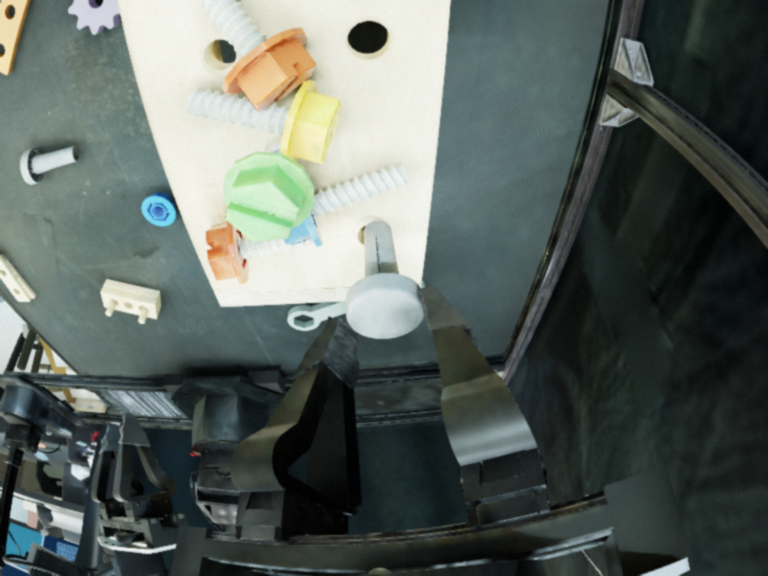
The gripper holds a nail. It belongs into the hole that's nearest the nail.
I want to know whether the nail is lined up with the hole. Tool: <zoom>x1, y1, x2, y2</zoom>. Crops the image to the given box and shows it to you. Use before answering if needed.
<zoom>310, 180, 440, 310</zoom>
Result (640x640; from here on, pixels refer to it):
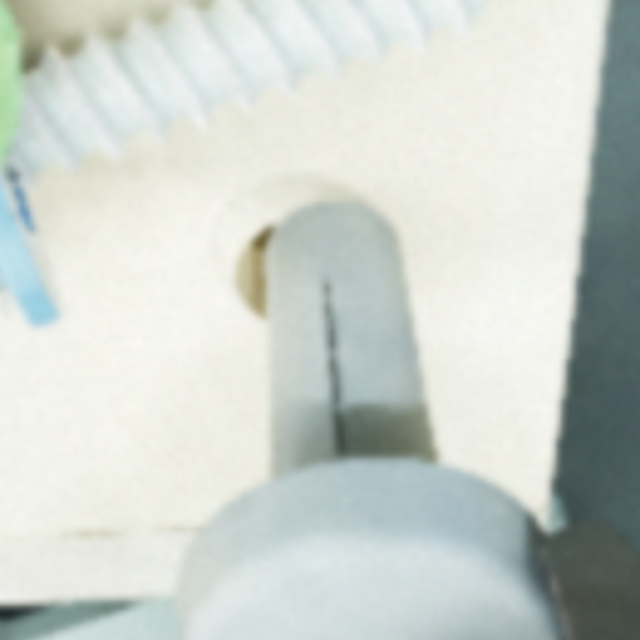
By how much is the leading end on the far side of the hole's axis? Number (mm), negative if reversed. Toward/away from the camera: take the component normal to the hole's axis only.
-3.3
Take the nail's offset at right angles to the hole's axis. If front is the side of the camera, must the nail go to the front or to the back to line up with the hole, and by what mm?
To the back, 3.3 mm.
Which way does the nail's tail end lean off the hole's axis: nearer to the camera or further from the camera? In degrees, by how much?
Nearer, 0.8°
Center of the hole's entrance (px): (308, 274)
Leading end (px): (333, 251)
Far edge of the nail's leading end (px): (337, 303)
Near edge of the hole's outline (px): (302, 217)
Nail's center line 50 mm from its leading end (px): (369, 631)
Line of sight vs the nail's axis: 39.7°
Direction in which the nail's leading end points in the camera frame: [-0.07, -0.74, 0.67]
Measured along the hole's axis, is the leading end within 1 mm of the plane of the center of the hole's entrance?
Yes
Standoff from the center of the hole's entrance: 0.7 mm
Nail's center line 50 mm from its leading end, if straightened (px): (374, 636)
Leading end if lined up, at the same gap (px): (308, 278)
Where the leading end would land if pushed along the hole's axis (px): (332, 247)
